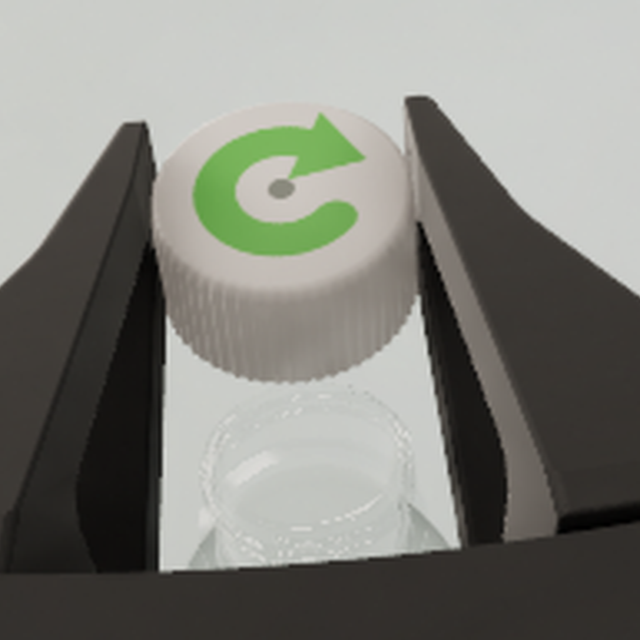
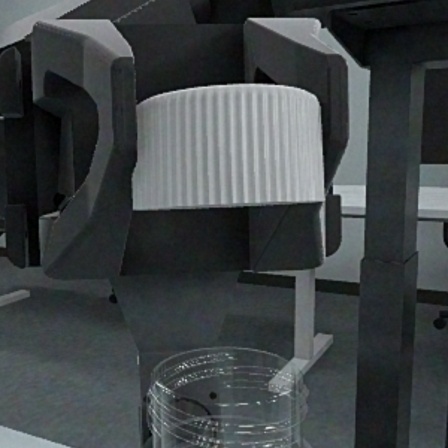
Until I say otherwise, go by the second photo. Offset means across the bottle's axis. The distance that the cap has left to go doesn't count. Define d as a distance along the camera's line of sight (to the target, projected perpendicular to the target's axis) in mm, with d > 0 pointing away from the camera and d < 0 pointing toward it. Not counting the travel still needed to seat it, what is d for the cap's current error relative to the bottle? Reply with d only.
-2.6
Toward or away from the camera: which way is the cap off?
Toward the camera
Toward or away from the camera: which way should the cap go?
Away from the camera
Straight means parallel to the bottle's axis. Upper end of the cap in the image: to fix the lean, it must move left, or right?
right
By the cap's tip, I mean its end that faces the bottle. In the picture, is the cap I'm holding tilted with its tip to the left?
No
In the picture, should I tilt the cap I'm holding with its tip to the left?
Yes
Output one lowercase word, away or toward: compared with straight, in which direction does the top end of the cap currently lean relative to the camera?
away
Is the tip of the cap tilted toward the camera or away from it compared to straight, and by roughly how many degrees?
Toward the camera, 8°
